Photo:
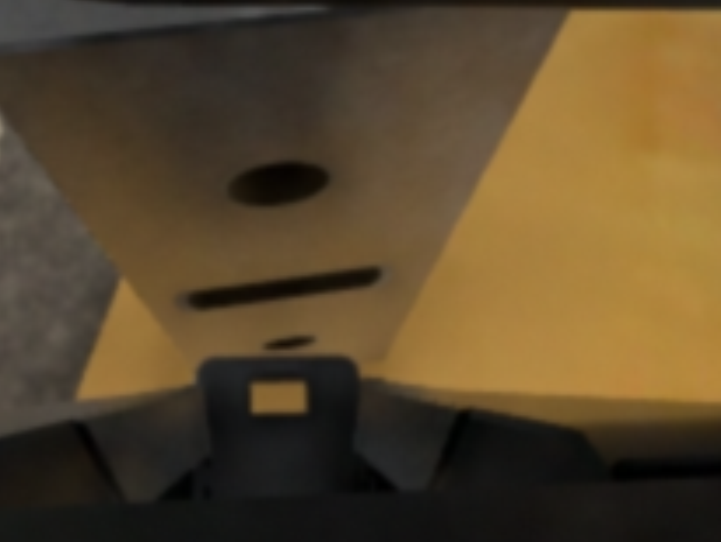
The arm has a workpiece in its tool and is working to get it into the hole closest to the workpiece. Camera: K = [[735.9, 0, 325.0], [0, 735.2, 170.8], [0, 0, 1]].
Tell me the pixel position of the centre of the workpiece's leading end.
[278, 355]

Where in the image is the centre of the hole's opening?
[285, 289]

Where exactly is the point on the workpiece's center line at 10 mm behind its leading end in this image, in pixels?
[279, 426]

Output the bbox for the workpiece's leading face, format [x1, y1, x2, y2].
[197, 350, 354, 359]

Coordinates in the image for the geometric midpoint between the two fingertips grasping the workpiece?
[279, 425]

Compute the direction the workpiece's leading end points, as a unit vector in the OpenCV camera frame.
[-0.04, -0.92, 0.38]

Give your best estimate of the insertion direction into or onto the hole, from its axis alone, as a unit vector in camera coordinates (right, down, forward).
[-0.15, -0.90, 0.42]

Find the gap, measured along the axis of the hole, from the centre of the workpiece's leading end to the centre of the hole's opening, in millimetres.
12.2

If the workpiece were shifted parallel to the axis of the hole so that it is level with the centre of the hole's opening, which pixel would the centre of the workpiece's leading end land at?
[268, 277]

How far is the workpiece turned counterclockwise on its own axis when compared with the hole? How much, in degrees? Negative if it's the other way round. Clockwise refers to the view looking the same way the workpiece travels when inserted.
-10

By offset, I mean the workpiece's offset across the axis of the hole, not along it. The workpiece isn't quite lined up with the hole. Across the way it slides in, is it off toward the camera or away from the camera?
toward

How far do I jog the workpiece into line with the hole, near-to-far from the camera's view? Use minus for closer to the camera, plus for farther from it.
+8.1 mm

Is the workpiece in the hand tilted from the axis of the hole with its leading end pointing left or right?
Right

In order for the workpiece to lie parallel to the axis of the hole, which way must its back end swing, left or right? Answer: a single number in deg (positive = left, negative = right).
-6

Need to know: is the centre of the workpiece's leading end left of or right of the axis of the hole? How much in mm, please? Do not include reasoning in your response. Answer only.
2.5 mm left

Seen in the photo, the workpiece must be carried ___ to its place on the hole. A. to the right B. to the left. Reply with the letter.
A
